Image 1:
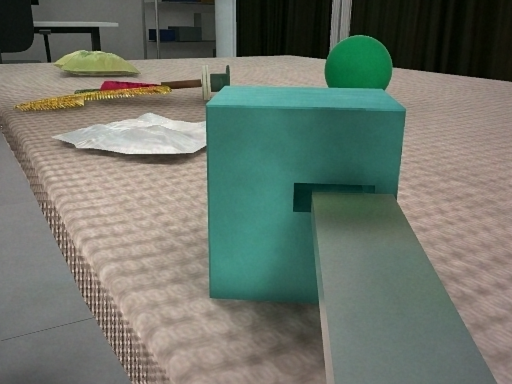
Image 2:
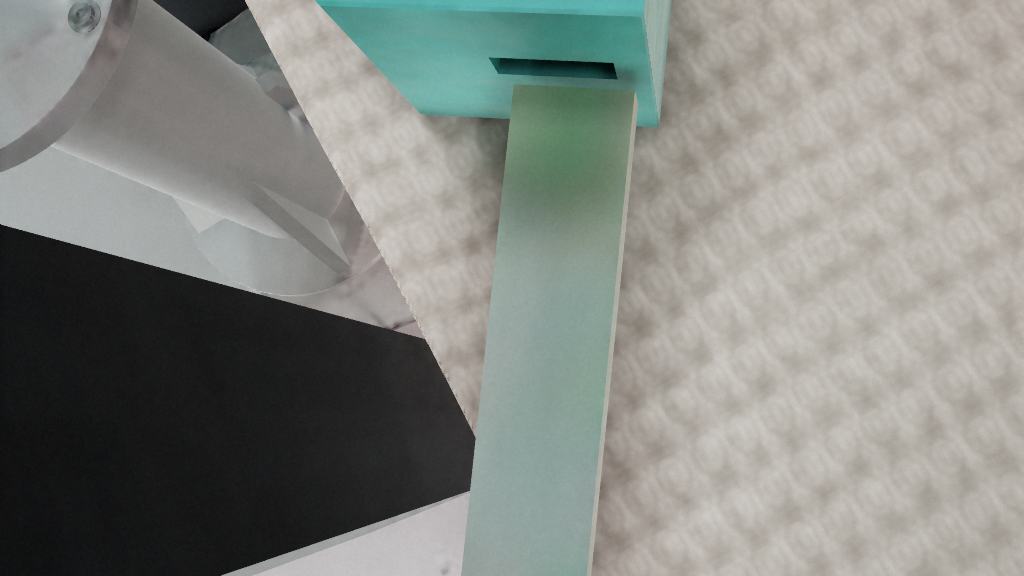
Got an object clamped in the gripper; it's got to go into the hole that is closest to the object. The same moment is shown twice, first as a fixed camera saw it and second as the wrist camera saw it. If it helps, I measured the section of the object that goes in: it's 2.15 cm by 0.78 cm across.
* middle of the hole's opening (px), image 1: (333, 198)
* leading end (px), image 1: (351, 206)
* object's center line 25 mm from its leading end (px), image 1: (363, 245)
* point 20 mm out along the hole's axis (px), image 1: (339, 226)
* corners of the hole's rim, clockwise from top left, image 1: (293, 182), (375, 185), (372, 214), (292, 211)
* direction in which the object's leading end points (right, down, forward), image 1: [0.07, -0.32, 0.94]
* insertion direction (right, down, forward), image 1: [0.07, -0.32, 0.94]
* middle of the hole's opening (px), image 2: (553, 68)
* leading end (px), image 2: (576, 93)
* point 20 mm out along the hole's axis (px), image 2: (541, 177)
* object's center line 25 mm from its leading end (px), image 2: (562, 231)
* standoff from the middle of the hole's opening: 4.2 mm
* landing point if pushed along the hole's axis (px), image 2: (579, 70)
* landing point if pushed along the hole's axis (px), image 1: (349, 201)

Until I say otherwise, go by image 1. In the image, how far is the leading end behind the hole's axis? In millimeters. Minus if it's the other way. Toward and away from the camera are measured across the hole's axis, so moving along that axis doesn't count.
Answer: 1.8
